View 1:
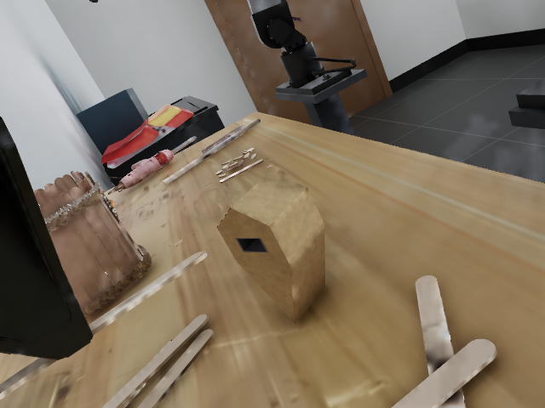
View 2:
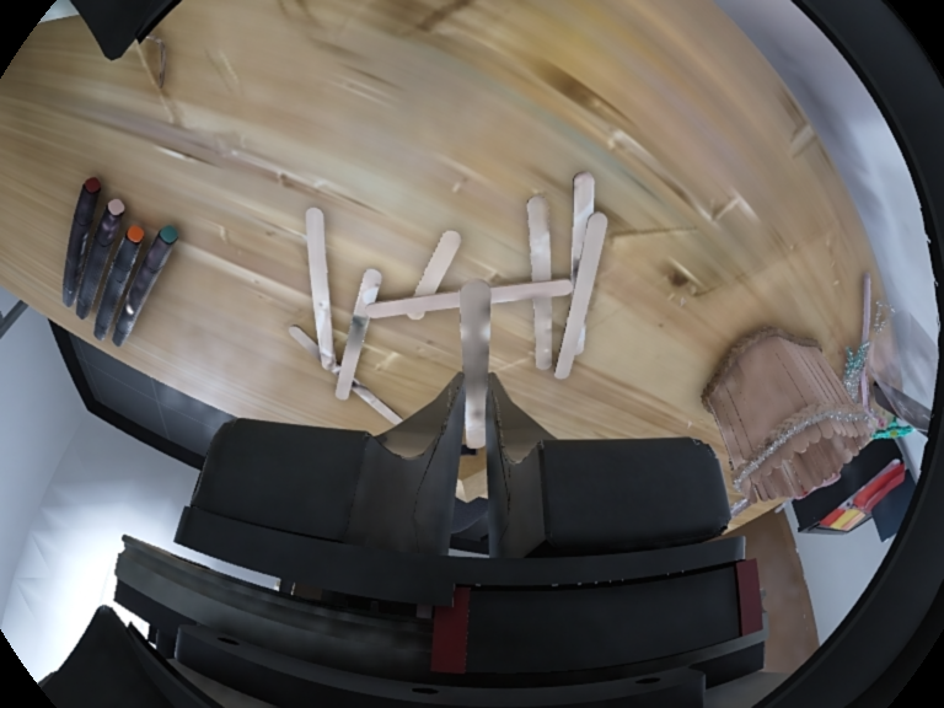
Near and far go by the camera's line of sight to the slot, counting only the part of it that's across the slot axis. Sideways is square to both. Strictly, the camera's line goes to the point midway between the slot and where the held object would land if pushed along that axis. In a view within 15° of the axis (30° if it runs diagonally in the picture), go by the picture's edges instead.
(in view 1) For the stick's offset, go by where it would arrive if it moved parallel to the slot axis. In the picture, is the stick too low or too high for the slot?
It's too high in the picture.
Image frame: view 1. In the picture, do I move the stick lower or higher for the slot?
Move it lower in the picture.
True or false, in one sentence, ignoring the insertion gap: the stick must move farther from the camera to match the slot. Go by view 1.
False, it must not move farther from the camera.
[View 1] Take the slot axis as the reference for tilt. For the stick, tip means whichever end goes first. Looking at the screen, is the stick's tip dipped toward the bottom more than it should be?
Yes
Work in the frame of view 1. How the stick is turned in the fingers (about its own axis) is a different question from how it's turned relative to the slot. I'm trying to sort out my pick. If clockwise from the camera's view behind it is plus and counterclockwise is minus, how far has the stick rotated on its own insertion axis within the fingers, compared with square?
-8°
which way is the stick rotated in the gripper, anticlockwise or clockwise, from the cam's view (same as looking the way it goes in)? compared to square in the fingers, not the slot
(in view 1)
anticlockwise
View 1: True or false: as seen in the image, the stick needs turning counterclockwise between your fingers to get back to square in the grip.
False
